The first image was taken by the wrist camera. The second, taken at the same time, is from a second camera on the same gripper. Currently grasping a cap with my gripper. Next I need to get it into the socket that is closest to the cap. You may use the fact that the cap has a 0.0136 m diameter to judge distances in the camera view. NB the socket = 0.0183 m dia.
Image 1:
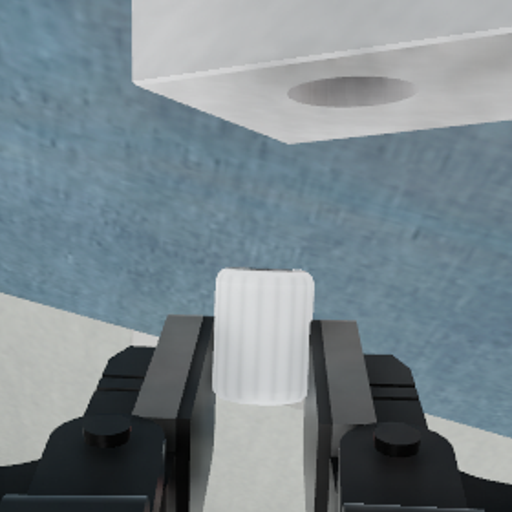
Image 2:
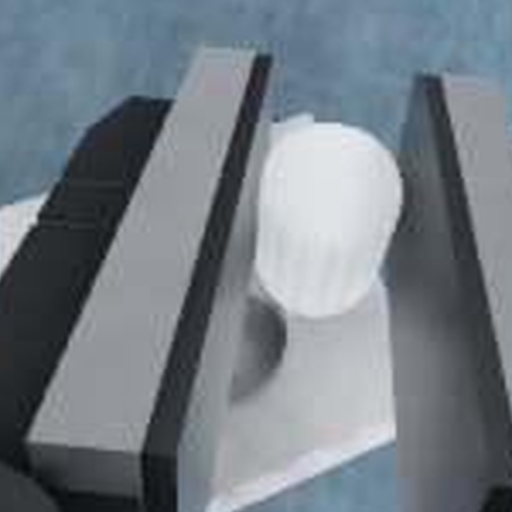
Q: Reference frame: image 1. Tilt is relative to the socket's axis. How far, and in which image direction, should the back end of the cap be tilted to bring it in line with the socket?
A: 4° to the right
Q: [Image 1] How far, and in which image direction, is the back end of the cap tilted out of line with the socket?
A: 4° to the left
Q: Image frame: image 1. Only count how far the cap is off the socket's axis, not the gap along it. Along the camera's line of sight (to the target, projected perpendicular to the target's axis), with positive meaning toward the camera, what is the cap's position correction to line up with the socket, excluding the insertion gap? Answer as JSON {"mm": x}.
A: {"mm": 3}
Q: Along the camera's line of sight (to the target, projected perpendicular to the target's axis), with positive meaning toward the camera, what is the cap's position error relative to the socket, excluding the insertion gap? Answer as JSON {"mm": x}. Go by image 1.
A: {"mm": -3}
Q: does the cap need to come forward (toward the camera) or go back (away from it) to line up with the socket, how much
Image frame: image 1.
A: forward, 3 mm
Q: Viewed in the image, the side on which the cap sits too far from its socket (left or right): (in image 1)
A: Left
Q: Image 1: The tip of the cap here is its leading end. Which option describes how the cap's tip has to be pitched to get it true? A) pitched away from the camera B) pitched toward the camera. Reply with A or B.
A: A
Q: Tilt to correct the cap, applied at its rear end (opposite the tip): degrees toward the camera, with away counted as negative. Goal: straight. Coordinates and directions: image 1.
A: 6°
